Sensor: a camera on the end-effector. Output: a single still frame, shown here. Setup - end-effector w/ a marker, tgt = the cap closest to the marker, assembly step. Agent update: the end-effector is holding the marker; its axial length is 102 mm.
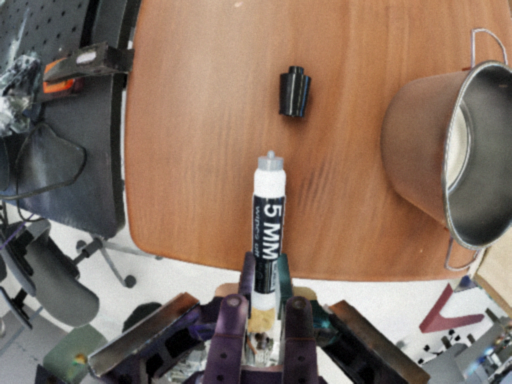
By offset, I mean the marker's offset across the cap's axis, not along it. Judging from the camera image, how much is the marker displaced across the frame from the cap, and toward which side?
9 mm toward the left

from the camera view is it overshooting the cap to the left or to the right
to the left

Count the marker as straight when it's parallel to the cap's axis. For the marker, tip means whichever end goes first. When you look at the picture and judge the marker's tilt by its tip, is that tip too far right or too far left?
The tip is too far left.
